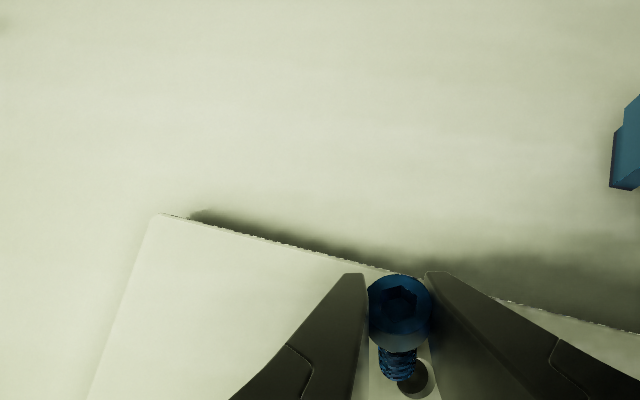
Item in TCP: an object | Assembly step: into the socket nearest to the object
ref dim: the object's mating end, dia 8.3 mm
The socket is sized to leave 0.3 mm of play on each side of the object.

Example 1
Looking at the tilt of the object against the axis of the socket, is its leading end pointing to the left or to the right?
right

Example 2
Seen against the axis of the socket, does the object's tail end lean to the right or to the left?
left

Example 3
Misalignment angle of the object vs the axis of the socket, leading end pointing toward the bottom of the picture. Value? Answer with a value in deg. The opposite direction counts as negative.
24

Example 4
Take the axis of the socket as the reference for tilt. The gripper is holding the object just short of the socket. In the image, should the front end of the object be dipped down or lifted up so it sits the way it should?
up

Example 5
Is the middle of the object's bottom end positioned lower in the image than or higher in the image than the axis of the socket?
higher

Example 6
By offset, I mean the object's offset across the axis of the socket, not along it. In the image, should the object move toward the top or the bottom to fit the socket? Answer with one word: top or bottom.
bottom

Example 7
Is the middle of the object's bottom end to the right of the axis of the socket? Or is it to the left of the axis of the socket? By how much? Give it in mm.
4.4 mm left

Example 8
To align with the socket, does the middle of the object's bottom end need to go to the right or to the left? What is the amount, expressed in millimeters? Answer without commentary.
4.4 mm right

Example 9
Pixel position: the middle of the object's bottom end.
(397,363)

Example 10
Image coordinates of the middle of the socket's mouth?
(415,378)

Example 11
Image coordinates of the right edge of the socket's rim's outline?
(435,378)

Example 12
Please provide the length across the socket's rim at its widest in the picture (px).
41

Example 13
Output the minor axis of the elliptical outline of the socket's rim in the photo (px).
39

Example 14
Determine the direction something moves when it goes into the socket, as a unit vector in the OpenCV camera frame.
[0.07, 0.27, 0.96]

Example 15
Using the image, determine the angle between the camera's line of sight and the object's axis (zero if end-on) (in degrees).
23

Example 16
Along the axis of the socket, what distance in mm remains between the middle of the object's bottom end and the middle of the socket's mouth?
Can't tell exactly from nearly end-on: roughly 0 to 13 mm. A look from the side would settle it.

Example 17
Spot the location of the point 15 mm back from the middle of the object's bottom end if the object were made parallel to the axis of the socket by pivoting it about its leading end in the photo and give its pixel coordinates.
(401,365)

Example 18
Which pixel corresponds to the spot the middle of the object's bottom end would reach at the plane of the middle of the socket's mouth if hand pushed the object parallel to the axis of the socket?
(396,362)
